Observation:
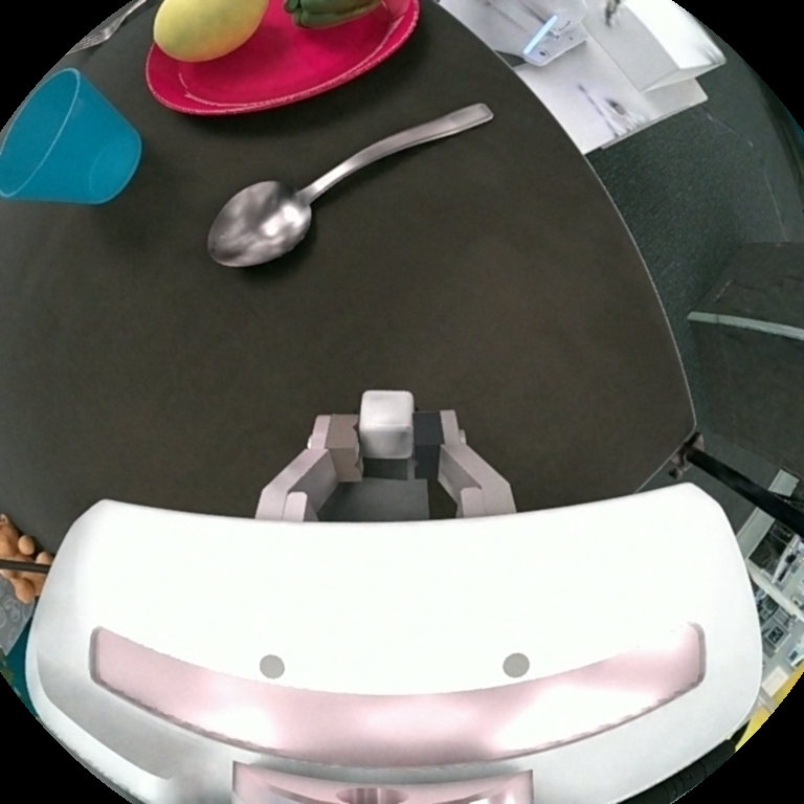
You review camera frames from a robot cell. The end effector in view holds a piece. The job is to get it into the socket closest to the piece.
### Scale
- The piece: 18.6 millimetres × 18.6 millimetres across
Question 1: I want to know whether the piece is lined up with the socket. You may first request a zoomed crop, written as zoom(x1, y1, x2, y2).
zoom(310, 360, 460, 510)
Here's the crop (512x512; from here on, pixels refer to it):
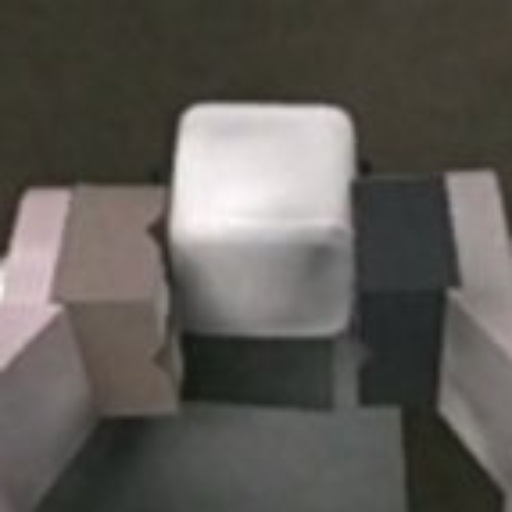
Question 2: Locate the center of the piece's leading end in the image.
(264, 275)
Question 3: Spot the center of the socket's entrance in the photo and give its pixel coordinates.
(255, 322)
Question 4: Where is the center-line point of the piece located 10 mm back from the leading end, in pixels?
(264, 216)
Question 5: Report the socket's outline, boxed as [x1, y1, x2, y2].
[151, 236, 353, 414]
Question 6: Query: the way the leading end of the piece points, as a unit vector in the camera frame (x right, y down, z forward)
[-0.04, 0.71, 0.71]
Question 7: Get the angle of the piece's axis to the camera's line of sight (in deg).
38
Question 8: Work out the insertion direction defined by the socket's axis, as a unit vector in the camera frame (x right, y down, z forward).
[-0.18, 0.67, 0.72]
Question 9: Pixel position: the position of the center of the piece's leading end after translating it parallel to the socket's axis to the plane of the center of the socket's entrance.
(250, 332)
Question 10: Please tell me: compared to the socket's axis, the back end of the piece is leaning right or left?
Left
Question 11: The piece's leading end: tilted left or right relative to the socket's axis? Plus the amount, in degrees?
8° right
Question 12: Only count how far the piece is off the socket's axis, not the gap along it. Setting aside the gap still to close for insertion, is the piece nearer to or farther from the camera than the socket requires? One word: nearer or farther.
nearer
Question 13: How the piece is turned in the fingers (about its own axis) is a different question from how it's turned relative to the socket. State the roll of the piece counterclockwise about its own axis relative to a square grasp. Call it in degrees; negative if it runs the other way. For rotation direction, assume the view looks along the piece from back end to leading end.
0
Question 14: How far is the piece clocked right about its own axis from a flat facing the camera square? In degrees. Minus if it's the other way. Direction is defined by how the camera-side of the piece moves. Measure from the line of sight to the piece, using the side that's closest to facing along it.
-1
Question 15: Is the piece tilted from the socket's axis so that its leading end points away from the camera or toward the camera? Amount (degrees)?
1° toward
